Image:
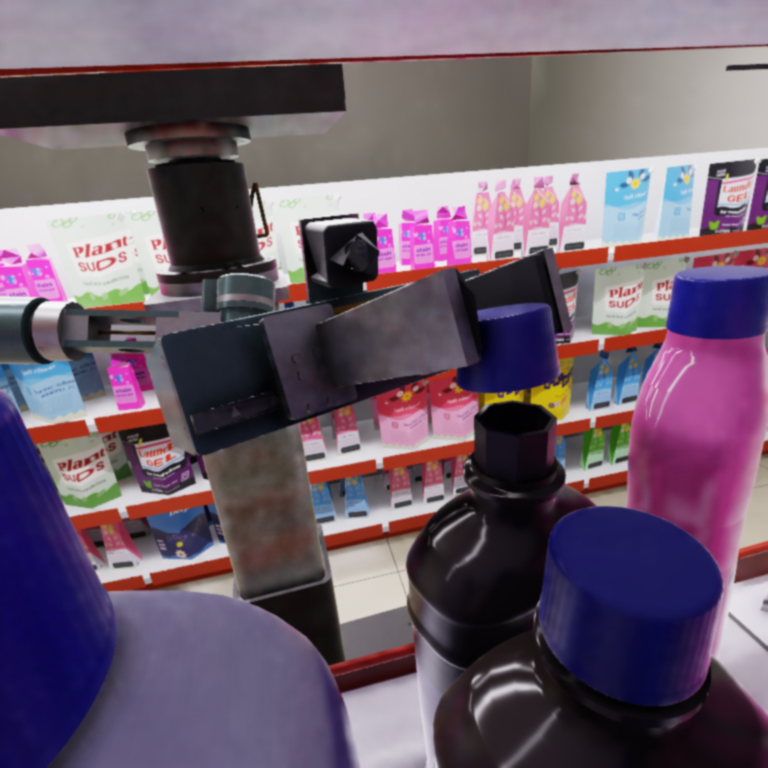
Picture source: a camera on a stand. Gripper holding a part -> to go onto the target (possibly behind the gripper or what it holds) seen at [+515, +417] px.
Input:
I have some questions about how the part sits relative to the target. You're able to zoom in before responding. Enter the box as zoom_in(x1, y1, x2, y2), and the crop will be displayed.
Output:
zoom_in(400, 230, 630, 460)
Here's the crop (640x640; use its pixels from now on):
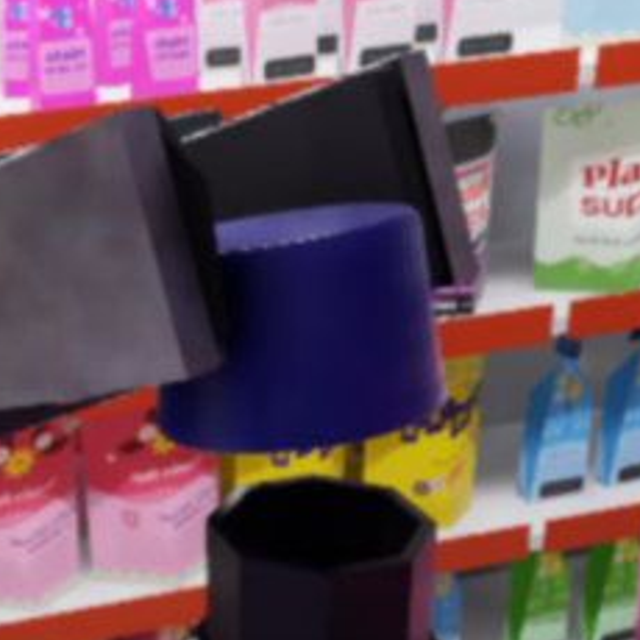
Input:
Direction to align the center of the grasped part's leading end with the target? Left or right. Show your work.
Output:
Lower end at (299, 411), target at (320, 521)
Gap along the axis ≈ 11.5 mm
Pushed straight on, it lands at (296, 512)
Its miss has a component of 24.2 px left
Scale that way ≈ 9.88 px/mm
Offset = 24.2 / 9.88 = 2.4 mm
=> Right
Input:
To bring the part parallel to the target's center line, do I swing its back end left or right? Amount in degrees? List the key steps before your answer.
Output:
Lower end at (299, 411)
10 mm back along its center line: (287, 316)
If it were straight, that would be at (301, 318)
The difference has a component of 14.6 px left
At about 10.33 px/mm, that's 14.6 / 10.33 = 1.4 mm
Its back end leans asin(1.4 / 10) = 8° that way, so its lower end points right
=> 8 deg right
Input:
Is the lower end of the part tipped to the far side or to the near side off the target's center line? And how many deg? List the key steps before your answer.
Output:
If it were straight, the part would be seen about 68° from end-on
It's seen about 75° from end-on
Its back end leans 75 - 68 = 7° to the far side, so its lower end points to the near side
=> 7 deg to the near side
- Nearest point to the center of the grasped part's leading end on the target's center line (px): (324, 419)
